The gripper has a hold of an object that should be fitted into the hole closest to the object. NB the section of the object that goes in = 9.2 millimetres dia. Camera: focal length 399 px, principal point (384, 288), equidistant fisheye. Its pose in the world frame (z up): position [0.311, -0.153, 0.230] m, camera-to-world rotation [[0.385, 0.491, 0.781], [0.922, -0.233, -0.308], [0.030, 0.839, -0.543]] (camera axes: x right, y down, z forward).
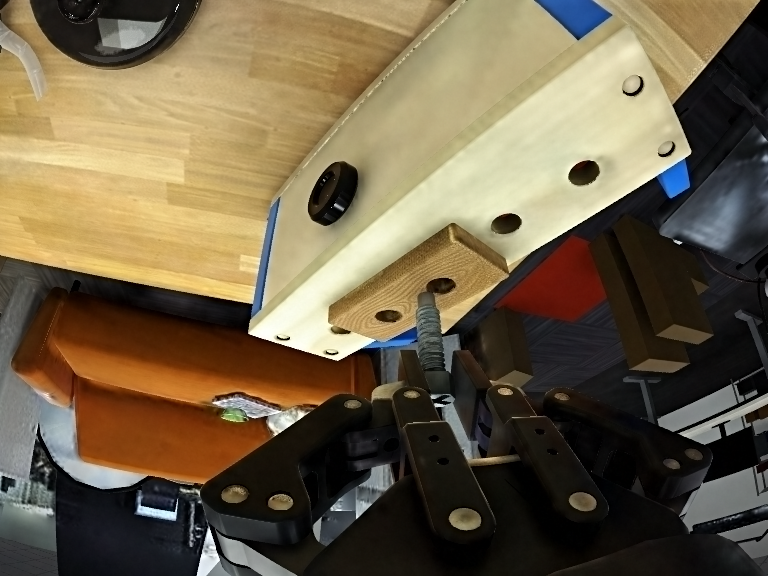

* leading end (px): (425, 296)
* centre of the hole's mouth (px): (440, 286)
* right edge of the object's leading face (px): (434, 295)
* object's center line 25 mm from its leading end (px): (430, 342)
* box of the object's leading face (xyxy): [417, 290, 434, 301]
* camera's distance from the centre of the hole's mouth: 18.4 cm
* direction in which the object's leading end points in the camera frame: [-0.02, -0.81, 0.58]
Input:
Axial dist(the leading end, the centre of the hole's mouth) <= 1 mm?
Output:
yes
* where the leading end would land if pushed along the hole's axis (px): (425, 295)
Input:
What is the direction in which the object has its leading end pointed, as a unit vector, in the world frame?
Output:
[0.05, -0.01, -1.00]
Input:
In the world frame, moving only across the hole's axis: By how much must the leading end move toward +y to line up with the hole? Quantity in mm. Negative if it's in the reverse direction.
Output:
9
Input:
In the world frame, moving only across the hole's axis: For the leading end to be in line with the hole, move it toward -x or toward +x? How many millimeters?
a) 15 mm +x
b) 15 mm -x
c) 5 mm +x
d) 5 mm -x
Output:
d
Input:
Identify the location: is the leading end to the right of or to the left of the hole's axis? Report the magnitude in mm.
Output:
left, 7 mm
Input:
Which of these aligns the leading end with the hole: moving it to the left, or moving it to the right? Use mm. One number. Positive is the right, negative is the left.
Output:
7
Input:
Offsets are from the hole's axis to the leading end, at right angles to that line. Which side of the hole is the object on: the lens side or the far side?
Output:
the far side
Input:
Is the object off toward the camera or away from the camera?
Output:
away from the camera
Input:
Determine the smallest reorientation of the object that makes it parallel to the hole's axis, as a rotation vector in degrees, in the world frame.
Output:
[1, 3, 0]
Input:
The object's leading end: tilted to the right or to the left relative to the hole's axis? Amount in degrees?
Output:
0°
